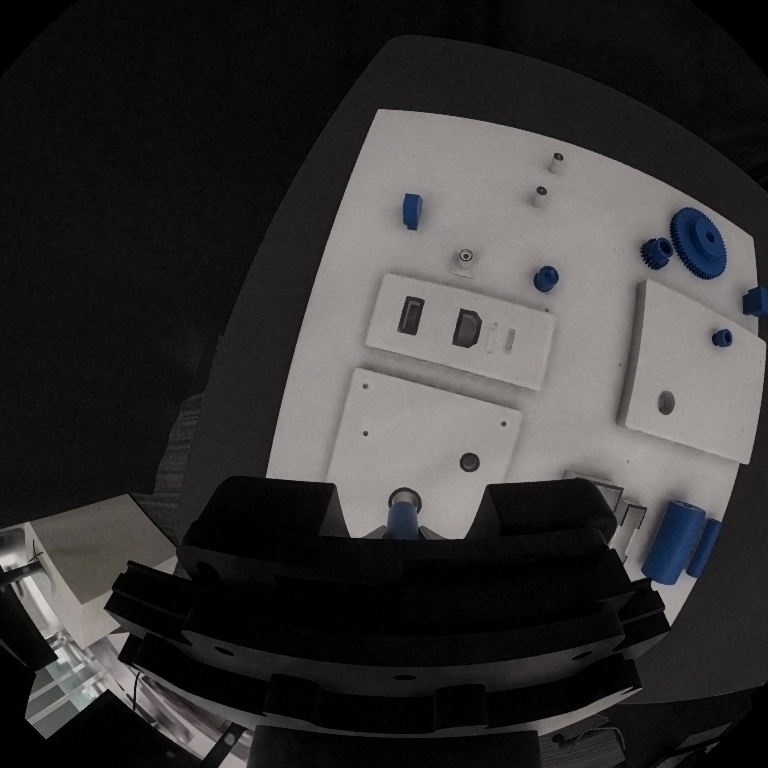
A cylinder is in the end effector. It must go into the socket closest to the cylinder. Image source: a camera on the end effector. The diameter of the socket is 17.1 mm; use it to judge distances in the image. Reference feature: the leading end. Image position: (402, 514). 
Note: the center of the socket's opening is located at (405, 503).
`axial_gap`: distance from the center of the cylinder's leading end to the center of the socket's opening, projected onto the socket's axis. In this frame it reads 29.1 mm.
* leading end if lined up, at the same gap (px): (399, 519)
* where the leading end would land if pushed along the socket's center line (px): (407, 498)
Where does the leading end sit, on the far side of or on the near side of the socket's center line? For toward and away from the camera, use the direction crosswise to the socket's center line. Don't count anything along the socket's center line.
near side
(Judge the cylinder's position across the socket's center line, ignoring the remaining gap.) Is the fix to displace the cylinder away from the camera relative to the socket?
Yes
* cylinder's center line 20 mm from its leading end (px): (402, 528)
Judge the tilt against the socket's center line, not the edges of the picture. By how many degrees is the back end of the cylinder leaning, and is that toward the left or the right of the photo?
7°, toward the right.
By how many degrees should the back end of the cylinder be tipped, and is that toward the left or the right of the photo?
7°, toward the left.
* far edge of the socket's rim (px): (400, 515)
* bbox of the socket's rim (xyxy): [391, 491, 418, 515]
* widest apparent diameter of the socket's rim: 26 px
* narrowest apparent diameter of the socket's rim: 24 px
